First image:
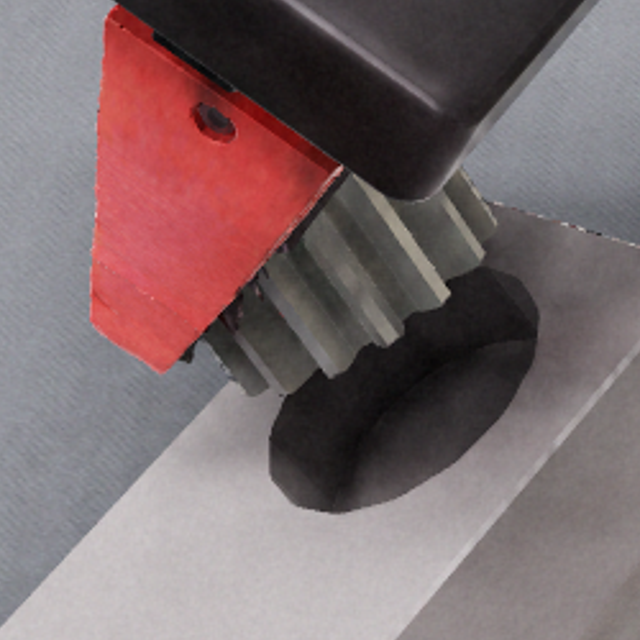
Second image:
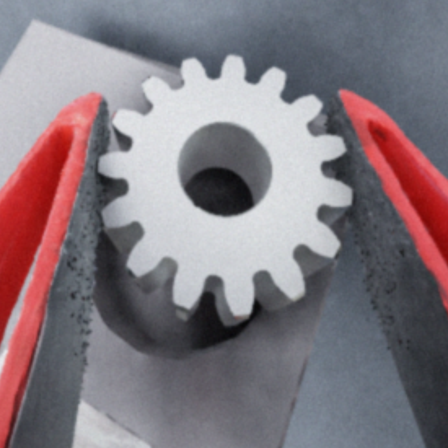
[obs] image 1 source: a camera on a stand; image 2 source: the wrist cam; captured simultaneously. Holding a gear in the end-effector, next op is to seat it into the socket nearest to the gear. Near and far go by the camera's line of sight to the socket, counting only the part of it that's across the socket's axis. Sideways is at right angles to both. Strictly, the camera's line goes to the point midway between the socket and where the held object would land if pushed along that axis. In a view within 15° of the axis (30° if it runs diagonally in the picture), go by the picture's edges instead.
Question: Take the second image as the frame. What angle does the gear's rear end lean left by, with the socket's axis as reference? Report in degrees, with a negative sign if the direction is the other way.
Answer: -11.7
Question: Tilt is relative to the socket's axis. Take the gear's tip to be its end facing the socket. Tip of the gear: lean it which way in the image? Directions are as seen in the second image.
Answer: Right
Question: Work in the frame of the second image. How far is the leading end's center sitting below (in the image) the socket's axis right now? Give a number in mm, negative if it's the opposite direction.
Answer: -6.0
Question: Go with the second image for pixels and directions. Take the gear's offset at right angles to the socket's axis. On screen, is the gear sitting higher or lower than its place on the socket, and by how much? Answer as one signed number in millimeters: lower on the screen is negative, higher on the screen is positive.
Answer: +6.0 mm
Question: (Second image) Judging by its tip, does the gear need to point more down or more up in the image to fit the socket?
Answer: up
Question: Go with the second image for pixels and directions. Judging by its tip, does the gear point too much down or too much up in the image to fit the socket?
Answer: down
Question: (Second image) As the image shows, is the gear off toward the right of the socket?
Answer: Yes
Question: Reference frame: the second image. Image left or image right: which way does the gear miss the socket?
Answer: Image right
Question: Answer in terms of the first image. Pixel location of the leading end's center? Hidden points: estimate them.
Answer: (366, 299)
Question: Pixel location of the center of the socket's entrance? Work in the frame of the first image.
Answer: (401, 385)
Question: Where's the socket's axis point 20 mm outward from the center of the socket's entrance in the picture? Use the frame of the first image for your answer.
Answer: (314, 286)
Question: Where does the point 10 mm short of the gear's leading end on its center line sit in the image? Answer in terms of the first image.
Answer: (324, 241)
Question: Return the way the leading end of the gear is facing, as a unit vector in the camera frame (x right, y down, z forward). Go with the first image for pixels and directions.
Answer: [0.47, 0.75, 0.46]
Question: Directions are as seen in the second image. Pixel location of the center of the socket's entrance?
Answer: (176, 238)
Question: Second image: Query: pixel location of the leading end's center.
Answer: (217, 204)
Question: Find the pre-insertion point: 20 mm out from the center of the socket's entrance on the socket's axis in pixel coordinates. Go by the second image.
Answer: (152, 233)
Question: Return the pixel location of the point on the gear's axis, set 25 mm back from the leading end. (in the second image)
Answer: (224, 168)
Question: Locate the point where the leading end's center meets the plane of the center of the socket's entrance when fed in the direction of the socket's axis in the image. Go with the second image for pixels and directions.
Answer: (222, 207)
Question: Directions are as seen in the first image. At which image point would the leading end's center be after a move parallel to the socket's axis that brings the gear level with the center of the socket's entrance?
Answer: (395, 333)
